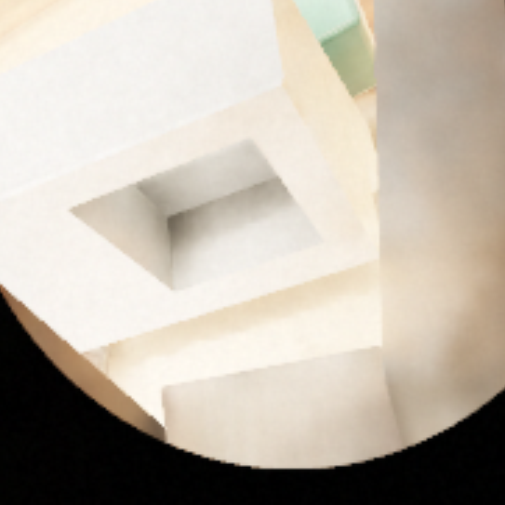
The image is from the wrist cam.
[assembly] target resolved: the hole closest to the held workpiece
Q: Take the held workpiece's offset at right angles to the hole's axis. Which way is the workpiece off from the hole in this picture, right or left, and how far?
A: Right, 7.8 mm
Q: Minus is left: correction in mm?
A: -7.8 mm
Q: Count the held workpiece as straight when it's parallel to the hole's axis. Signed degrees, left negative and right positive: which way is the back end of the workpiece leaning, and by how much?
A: +3°
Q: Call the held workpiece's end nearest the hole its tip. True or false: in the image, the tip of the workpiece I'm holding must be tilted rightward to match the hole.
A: True
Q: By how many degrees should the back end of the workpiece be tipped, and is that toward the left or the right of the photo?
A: 3°, toward the left.
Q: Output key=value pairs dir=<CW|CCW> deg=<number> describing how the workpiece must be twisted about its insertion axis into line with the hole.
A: dir=CCW deg=21
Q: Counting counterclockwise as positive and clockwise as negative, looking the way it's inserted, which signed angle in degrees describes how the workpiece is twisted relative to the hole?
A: -21°
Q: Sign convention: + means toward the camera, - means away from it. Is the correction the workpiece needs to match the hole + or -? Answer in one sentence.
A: The correction is -.
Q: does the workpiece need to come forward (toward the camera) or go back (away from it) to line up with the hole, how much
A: back, 5.9 mm
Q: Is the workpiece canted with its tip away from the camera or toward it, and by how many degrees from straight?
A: Tip away from the camera, 5°
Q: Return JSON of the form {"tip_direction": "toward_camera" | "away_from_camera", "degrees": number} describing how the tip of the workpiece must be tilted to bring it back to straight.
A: {"tip_direction": "toward_camera", "degrees": 5}
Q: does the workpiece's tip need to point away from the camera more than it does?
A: no
